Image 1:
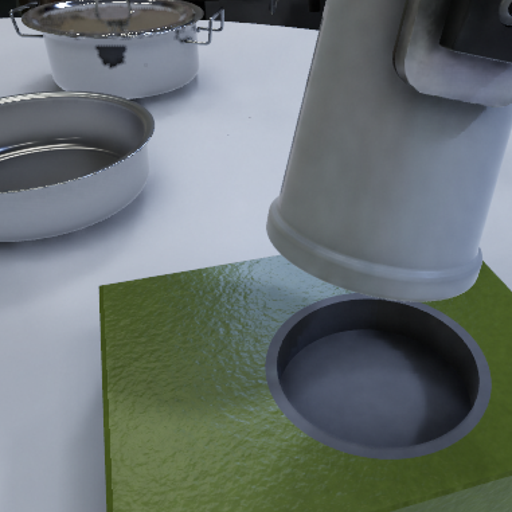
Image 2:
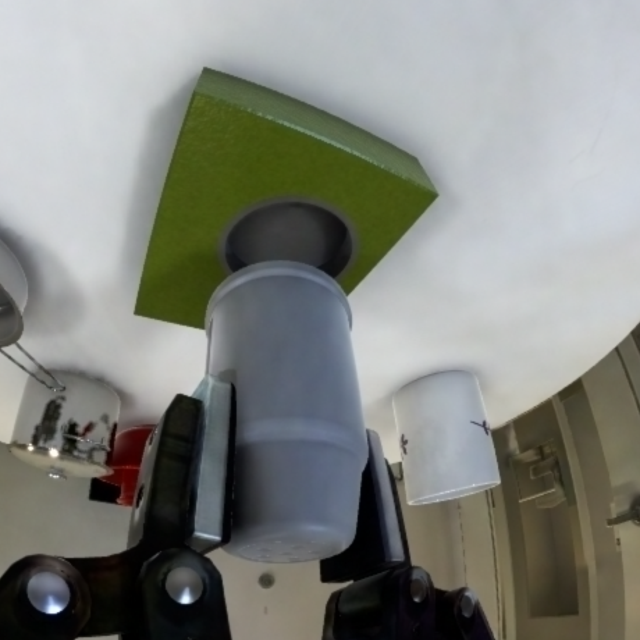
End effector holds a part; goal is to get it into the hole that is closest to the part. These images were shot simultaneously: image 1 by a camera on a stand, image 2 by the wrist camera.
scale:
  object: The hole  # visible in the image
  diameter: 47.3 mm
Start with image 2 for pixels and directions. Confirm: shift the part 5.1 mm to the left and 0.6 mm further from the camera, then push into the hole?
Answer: Not yet. That move goes the wrong way. Tilt the part's rear end 14° further from the camera, pivoting on its leading end. Shift the part 5.1 mm to the right and 0.6 mm further from the camera. Then push it straight in.
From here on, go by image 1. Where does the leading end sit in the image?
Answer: [370, 248]
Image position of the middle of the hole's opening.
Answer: [376, 363]
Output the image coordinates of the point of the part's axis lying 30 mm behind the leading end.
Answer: [405, 111]
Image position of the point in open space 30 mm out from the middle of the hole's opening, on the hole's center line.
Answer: [387, 260]
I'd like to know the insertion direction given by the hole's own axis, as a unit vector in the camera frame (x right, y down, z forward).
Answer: [-0.01, 0.84, 0.54]
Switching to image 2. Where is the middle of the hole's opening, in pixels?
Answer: [289, 253]
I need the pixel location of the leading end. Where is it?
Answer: [278, 320]
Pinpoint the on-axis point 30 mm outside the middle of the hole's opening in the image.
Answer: [294, 319]
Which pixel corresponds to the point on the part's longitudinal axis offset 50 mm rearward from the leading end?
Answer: [284, 464]
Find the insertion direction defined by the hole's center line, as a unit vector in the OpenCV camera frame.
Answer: [0.00, -0.83, 0.56]
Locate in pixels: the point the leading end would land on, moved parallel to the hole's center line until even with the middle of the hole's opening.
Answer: [275, 253]
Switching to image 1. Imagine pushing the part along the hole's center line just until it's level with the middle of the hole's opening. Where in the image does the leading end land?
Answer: [361, 350]
